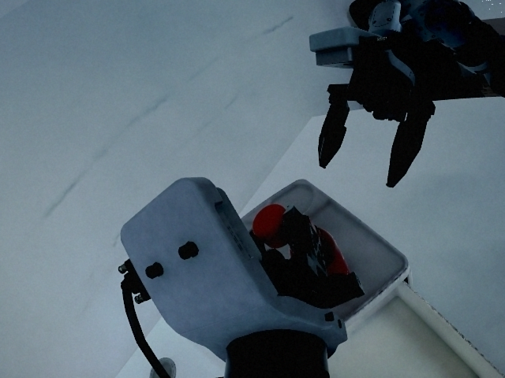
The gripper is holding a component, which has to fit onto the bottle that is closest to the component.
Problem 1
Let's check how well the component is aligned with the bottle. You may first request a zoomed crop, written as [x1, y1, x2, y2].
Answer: [230, 190, 330, 290]
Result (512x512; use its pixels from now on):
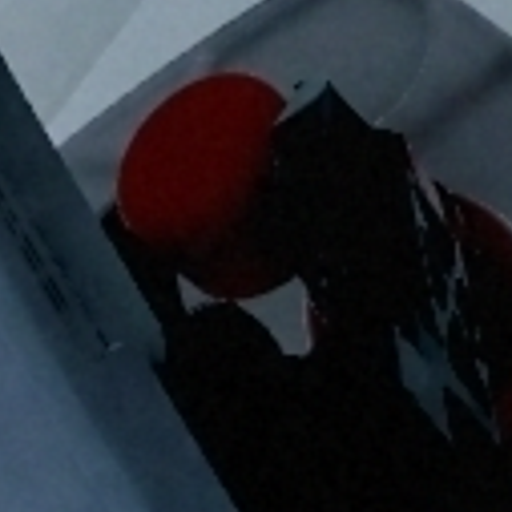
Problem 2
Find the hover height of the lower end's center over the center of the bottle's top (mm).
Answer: 4.1 mm
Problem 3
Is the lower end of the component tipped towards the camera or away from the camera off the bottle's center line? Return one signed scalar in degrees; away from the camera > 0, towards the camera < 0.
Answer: 2
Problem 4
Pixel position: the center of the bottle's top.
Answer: [343, 181]
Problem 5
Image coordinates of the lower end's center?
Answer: [262, 216]
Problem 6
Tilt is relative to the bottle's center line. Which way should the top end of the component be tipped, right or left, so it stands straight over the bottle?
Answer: It should be tipped right.
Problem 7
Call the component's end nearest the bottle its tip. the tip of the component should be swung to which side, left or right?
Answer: left
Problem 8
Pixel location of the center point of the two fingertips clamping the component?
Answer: [233, 138]
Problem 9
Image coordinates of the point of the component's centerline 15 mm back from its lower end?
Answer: [209, 166]
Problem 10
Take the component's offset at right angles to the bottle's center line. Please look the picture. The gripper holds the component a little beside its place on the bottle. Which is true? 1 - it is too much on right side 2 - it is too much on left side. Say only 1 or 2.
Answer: 2
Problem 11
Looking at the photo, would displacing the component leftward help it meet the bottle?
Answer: No
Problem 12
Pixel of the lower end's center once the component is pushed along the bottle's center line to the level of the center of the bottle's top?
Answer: [273, 232]
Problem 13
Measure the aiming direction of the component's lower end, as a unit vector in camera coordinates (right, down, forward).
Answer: [0.60, 0.61, 0.52]
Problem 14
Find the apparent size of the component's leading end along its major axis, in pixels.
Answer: 192 px
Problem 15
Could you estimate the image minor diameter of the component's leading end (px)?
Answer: 130 px
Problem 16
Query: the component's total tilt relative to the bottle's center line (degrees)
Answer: 8°
